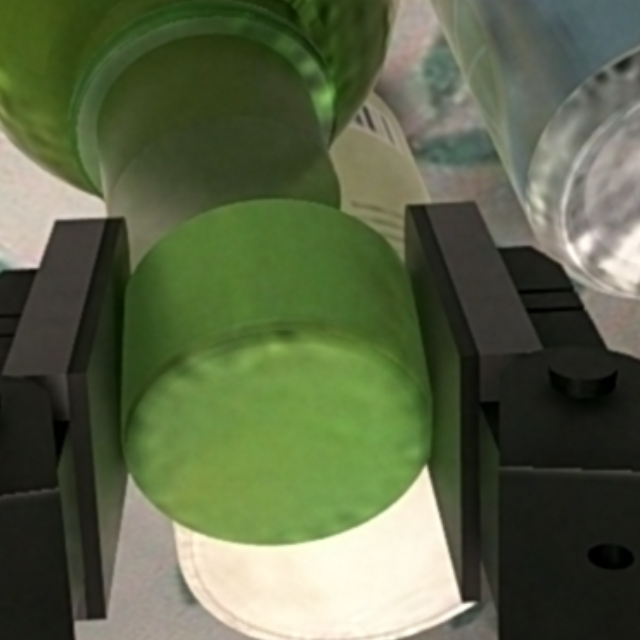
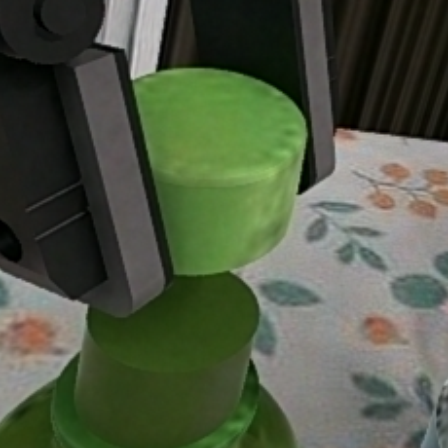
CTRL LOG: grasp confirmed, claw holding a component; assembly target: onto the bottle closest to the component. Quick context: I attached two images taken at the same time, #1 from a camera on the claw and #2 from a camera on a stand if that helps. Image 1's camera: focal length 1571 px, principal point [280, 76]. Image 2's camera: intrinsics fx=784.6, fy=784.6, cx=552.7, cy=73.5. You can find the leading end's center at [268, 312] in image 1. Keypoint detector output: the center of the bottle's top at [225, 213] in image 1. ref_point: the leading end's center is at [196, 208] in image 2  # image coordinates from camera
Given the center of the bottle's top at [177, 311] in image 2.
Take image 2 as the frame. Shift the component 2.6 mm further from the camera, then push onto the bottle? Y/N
No. That move goes the wrong way. Swing the component's rear end 3° to the right and 5° further from the camera, pivoting on its leading end. Shift the component 2.6 mm nearer to the camera. Then guide it straight on.

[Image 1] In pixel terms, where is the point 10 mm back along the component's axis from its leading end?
[275, 384]

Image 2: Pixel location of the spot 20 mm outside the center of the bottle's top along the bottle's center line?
[197, 213]

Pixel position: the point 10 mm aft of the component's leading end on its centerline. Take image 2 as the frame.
[203, 158]

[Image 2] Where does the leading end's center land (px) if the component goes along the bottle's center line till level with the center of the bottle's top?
[178, 300]

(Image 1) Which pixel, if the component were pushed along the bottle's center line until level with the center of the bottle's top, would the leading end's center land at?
[241, 198]
